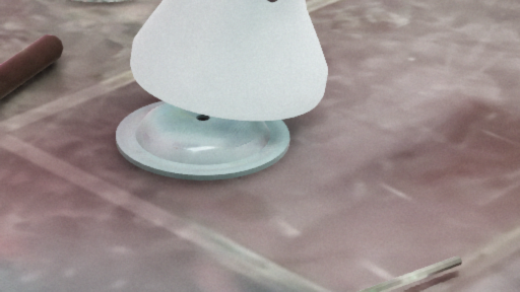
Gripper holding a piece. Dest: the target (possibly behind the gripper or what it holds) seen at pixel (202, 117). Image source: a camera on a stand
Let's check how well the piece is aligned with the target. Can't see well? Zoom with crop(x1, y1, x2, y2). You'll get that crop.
crop(170, 0, 440, 270)
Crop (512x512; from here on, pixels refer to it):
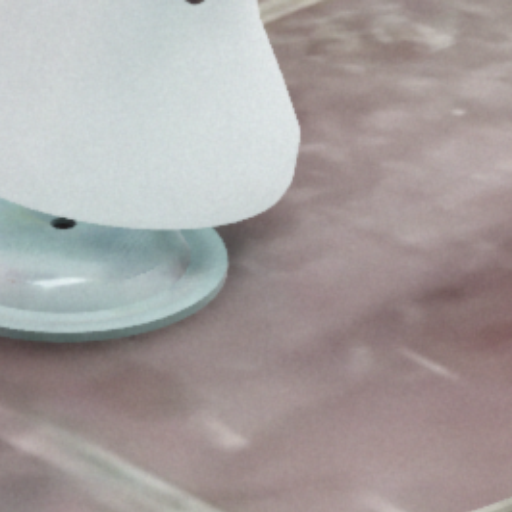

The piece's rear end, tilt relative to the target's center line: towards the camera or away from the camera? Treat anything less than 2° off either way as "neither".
away

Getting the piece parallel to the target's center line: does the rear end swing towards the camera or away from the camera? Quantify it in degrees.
towards, 3°

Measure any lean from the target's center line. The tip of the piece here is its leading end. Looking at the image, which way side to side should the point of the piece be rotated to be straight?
Right

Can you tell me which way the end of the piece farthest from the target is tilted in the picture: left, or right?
Right

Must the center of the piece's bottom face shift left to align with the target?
yes

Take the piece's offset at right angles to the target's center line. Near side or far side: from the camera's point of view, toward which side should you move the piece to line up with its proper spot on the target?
Near side

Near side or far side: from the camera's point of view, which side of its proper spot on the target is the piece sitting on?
Far side
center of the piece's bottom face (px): [108, 153]
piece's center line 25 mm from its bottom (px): [131, 3]
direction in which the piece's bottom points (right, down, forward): [-0.15, 0.90, 0.41]
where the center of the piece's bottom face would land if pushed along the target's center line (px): [108, 181]
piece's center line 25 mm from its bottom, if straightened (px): [110, 4]
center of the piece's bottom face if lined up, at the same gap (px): [63, 194]
